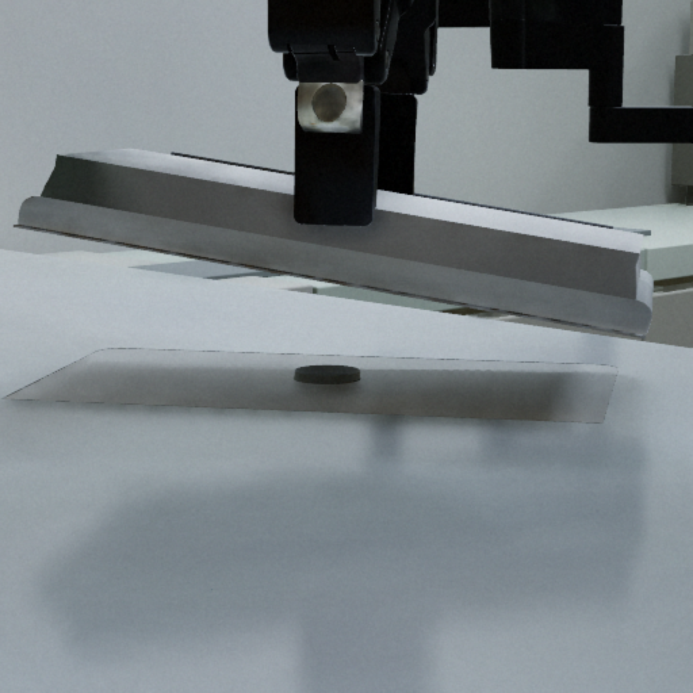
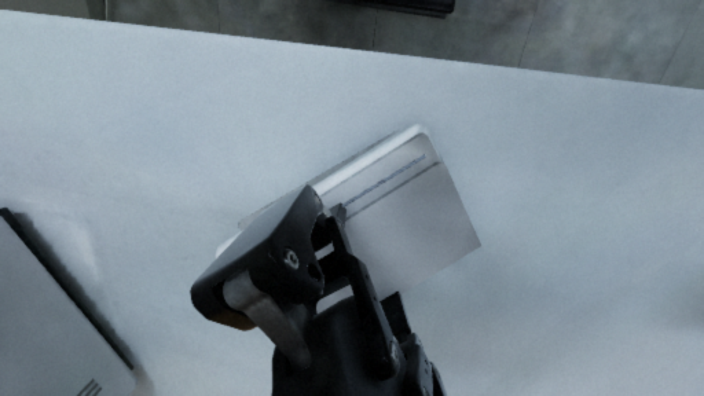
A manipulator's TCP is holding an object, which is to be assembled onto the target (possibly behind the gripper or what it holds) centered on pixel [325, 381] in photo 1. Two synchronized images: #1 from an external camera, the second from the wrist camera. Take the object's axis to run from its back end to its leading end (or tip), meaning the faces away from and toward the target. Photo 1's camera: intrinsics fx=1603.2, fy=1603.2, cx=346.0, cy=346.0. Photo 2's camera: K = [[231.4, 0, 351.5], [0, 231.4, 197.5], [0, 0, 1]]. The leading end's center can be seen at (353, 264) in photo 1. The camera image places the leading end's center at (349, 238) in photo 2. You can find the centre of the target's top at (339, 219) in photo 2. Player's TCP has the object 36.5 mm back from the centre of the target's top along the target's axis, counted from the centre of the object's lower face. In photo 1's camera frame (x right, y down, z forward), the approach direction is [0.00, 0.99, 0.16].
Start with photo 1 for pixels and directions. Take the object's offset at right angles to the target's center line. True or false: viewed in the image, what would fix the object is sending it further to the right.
False

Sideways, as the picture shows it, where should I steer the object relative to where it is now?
Further left

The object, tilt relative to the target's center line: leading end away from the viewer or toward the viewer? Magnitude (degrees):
0 degrees

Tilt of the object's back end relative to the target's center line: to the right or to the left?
Right

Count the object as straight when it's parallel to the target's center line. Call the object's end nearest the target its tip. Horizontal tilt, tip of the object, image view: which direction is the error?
Left

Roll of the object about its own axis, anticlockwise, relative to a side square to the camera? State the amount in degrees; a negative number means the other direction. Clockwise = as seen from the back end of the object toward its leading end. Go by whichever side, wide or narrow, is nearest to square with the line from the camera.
-8

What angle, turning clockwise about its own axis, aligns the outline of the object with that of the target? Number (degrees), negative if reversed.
1

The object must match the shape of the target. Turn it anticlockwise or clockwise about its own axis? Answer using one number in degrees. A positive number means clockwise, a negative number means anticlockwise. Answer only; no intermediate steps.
1

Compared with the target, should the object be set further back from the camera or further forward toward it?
Further back

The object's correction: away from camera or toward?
Away from the camera.
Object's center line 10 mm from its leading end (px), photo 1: (358, 231)
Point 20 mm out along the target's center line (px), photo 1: (325, 316)
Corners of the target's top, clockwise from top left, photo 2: (234, 223), (403, 125), (446, 215), (291, 290)
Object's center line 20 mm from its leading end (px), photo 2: (352, 250)
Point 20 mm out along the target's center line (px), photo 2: (338, 229)
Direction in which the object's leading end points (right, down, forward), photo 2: [-0.12, -0.25, 0.96]
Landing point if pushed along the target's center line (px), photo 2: (350, 218)
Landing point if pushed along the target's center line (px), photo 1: (352, 384)
